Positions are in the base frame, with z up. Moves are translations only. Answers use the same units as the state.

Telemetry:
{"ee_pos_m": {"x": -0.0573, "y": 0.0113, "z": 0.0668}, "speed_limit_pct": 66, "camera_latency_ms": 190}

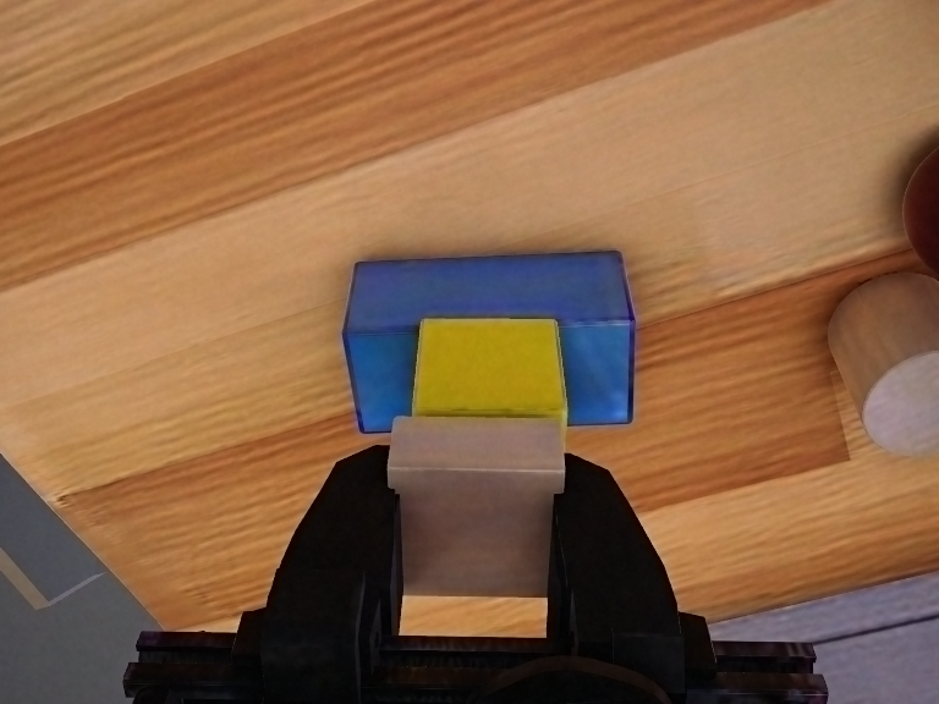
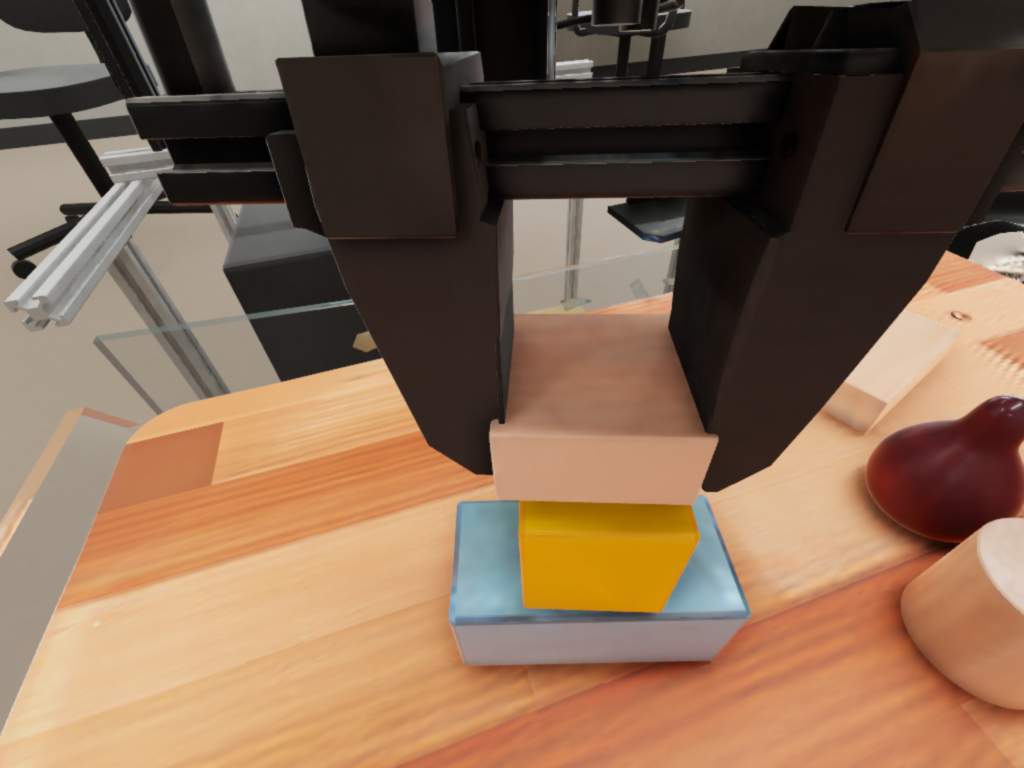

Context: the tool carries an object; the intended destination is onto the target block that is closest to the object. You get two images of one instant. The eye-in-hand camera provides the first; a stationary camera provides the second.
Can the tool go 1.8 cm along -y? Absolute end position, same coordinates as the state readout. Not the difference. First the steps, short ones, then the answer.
Now at {"x": -0.0573, "y": 0.0113, "z": 0.0668}
Move by {"x": 0.0000, "y": -0.0180, "z": 0.0000}
x: -0.0573 + 0.0000 = -0.0573
y: 0.0113 - 0.0180 = -0.0067
z: 0.0668 + 0.0000 = 0.0668
Final answer: {"x": -0.0573, "y": -0.0067, "z": 0.0668}

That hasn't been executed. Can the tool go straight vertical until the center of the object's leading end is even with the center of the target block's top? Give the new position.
{"x": -0.0573, "y": 0.0113, "z": 0.0617}

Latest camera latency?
190 ms
